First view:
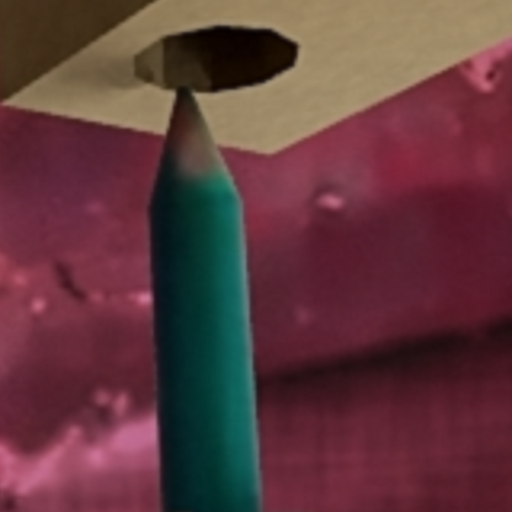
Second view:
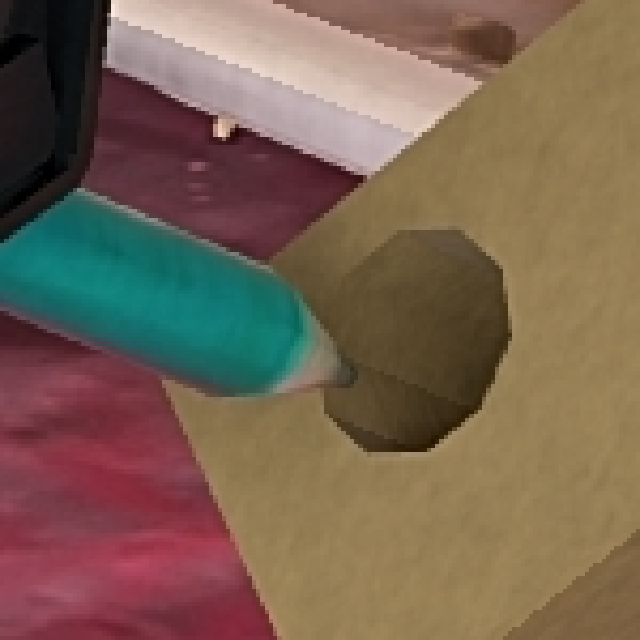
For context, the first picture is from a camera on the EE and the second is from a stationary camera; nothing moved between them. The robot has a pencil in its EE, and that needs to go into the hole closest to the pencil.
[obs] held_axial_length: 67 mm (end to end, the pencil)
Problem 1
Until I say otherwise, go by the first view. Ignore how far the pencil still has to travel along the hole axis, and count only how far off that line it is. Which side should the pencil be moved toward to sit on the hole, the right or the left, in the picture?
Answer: right
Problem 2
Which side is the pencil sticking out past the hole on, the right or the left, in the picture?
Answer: left
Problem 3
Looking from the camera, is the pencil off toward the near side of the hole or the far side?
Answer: Far side
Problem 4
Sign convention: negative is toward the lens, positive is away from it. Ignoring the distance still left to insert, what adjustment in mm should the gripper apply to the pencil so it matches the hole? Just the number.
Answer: -2.9
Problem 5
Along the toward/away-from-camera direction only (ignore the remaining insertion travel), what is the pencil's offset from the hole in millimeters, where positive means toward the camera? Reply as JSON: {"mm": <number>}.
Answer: {"mm": -2.9}
